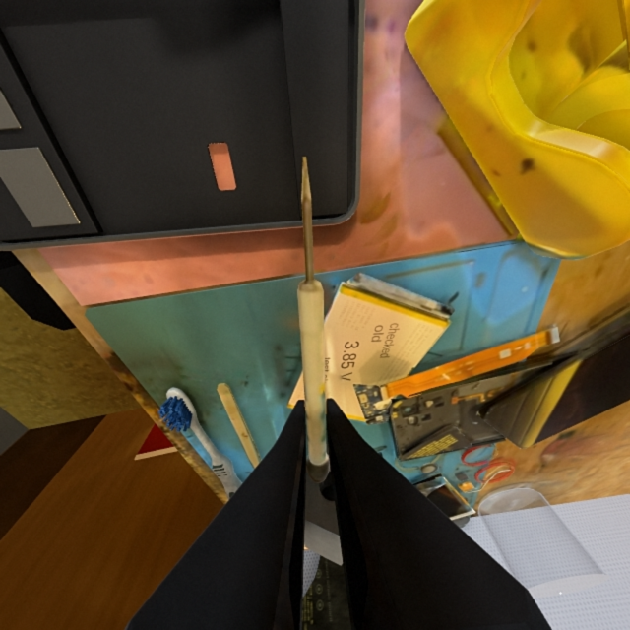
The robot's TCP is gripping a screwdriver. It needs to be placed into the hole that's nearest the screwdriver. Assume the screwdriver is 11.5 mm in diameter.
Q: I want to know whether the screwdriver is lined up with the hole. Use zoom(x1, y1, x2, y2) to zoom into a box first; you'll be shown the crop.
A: zoom(200, 400, 380, 580)
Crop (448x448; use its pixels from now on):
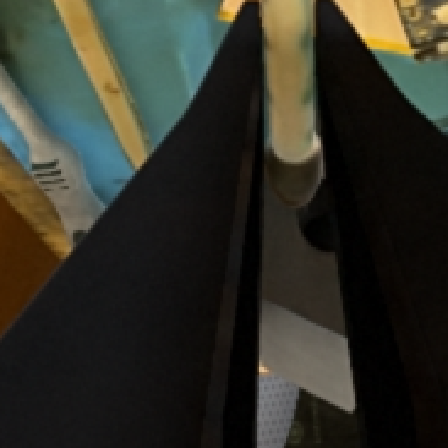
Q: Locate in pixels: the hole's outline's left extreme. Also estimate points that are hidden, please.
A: (296, 213)
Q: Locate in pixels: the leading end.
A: (294, 182)
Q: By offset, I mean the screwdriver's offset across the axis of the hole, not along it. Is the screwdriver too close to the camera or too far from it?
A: Too close
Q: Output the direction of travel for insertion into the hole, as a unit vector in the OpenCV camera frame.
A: [0.04, 0.87, 0.49]
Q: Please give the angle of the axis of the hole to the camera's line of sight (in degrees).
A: 23
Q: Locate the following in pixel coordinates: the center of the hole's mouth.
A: (328, 213)
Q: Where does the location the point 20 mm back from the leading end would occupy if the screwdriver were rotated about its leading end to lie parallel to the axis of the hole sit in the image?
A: (291, 126)
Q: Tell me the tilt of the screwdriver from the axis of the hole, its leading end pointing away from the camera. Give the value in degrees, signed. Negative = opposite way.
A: -4
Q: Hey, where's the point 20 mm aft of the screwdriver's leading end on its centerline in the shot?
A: (291, 118)
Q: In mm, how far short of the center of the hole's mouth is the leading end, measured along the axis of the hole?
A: 28.0 mm
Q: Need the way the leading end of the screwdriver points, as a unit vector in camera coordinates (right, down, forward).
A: [0.03, 0.90, 0.43]
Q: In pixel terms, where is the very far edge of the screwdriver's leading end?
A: (294, 158)
